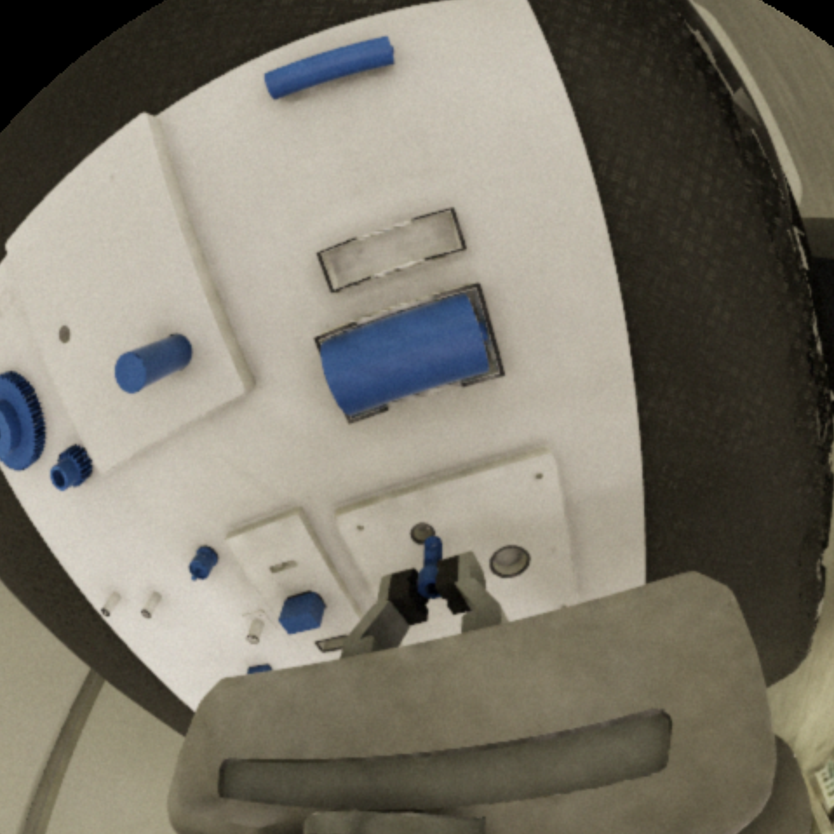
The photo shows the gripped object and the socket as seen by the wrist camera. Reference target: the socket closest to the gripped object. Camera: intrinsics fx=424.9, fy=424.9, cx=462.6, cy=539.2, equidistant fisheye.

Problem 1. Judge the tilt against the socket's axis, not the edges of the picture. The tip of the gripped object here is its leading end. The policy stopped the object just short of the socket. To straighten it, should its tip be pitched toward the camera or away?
Its tip should be pitched away from the camera.
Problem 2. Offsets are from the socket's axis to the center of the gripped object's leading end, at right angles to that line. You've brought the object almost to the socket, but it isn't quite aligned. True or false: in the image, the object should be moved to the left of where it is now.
True
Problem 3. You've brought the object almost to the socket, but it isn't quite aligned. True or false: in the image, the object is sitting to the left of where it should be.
False
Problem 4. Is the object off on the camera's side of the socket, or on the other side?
the camera's side
